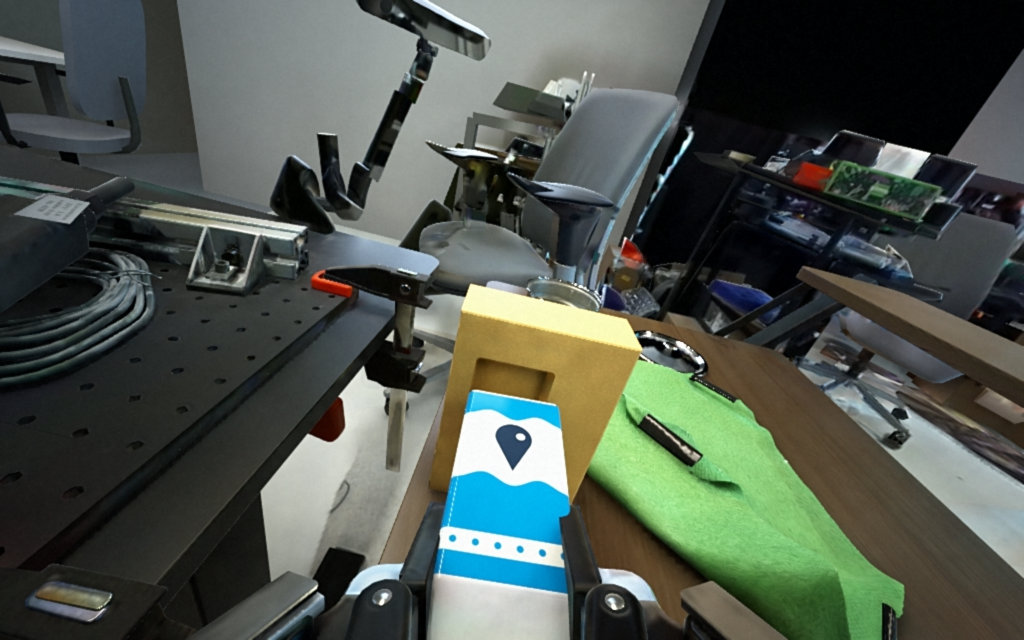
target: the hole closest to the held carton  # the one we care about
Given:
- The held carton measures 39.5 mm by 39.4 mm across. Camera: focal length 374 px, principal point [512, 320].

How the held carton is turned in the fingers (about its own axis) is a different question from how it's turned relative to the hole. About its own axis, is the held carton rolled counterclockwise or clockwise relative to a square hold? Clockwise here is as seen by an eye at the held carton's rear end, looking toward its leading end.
Clockwise
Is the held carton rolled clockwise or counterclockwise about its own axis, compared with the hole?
Counterclockwise
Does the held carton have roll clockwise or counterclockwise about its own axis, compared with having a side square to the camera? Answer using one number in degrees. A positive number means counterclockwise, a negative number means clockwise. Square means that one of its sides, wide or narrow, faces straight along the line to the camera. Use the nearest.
-7.2
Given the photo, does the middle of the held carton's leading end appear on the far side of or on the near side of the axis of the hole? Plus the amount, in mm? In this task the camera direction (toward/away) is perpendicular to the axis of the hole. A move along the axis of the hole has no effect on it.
Near side, 2 mm
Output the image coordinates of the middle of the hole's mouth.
[508, 396]
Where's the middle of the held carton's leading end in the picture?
[507, 428]
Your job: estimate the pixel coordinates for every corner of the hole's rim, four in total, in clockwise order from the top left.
[477, 356], [556, 373], [536, 432], [463, 418]
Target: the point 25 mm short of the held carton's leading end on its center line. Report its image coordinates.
[503, 473]
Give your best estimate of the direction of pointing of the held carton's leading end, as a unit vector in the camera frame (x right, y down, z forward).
[0.04, -0.45, 0.89]
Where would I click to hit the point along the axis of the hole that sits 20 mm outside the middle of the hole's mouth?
[506, 423]
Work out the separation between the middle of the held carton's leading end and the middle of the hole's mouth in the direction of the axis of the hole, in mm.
25 mm
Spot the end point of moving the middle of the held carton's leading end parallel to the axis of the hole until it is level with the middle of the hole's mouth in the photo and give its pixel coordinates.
[509, 394]
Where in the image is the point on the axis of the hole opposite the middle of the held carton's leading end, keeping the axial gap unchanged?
[505, 430]
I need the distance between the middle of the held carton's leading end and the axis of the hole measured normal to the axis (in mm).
2 mm
